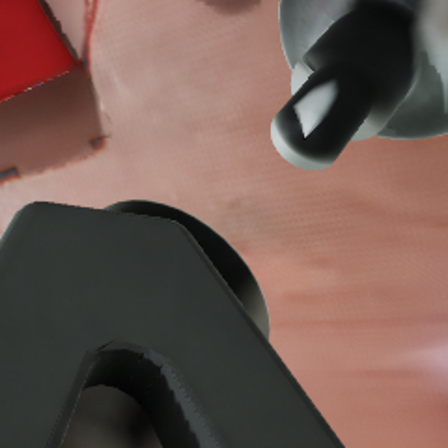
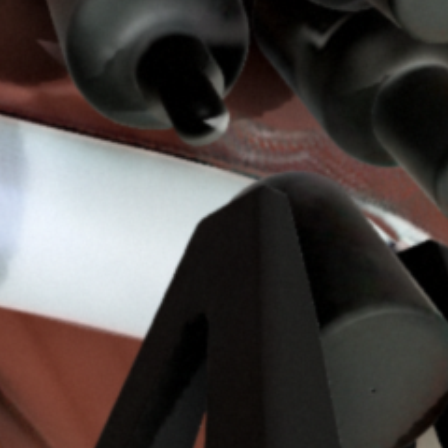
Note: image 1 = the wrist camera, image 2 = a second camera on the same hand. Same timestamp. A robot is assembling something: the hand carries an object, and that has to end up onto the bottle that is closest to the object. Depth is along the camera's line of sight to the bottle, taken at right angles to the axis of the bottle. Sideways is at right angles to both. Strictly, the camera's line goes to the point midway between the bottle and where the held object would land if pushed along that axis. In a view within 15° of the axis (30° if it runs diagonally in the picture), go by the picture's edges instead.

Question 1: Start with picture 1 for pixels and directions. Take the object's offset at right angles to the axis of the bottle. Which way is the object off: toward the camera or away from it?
Toward the camera, 2 mm.
